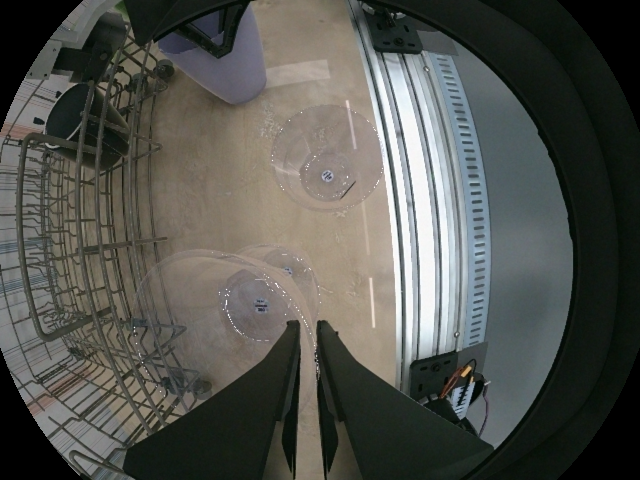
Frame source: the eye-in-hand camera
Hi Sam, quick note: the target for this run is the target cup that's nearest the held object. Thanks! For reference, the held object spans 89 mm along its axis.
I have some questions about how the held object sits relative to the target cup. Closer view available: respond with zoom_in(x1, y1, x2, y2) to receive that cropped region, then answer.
zoom_in(130, 170, 390, 430)
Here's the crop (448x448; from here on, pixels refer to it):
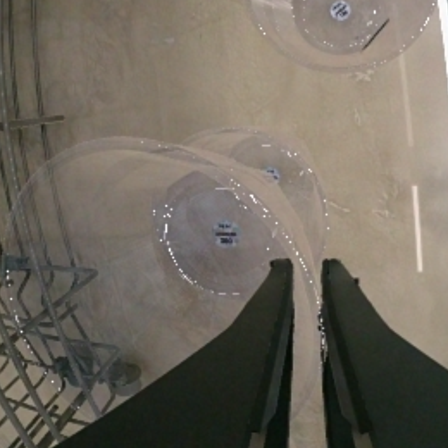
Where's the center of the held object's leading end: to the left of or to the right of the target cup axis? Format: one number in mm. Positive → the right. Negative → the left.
-1.6
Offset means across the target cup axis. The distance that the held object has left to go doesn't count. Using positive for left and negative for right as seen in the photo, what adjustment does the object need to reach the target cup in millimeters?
-1.6 mm
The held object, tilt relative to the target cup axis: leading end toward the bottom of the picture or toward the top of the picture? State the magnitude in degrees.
down, 7 degrees
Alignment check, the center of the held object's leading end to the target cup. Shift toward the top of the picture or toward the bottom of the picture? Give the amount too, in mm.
up, 3.0 mm
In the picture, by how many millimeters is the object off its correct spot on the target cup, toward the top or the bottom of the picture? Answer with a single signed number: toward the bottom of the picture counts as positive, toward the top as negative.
+3.0 mm
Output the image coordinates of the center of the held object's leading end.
[227, 232]
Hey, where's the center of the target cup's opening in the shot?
[234, 221]
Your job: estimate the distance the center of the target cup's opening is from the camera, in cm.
17.8 cm
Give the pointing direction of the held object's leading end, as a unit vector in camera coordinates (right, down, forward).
[-0.01, 0.03, 1.00]
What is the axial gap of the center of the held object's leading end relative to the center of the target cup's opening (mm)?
6.2 mm
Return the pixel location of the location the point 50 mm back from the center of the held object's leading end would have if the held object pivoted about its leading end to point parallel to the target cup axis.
[184, 286]
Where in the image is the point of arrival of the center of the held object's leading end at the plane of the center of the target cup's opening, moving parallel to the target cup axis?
[231, 227]
